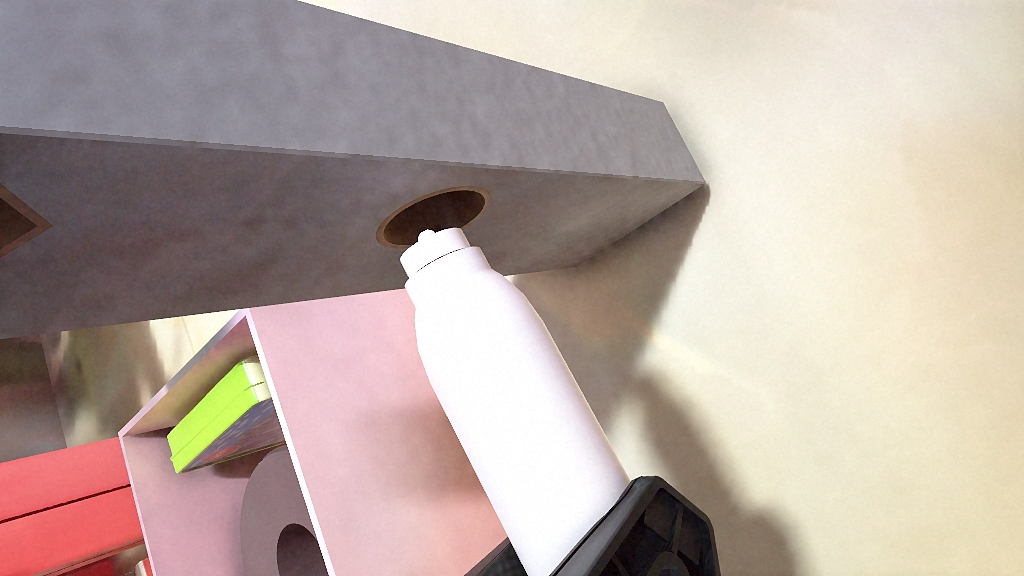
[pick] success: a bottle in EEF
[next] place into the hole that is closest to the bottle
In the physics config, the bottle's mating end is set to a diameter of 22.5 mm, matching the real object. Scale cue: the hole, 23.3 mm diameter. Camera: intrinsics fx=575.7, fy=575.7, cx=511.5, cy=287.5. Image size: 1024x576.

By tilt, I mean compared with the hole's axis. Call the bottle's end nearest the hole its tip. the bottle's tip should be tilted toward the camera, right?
no
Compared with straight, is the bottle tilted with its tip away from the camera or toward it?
It's tilted with its tip toward the camera.
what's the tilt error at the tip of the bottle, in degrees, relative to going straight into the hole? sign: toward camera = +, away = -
+4.1°
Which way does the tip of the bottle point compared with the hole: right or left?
Left
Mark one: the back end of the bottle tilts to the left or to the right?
right
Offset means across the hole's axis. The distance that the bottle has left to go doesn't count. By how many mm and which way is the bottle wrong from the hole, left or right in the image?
3.0 mm left
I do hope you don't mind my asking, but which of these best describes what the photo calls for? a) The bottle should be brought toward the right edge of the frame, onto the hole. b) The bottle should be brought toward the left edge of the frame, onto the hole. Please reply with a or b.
a
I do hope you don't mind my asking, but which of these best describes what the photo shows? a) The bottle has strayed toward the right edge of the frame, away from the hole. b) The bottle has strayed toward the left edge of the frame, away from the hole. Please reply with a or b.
b
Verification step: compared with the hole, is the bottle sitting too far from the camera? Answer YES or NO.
NO
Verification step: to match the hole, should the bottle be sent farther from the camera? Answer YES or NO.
YES
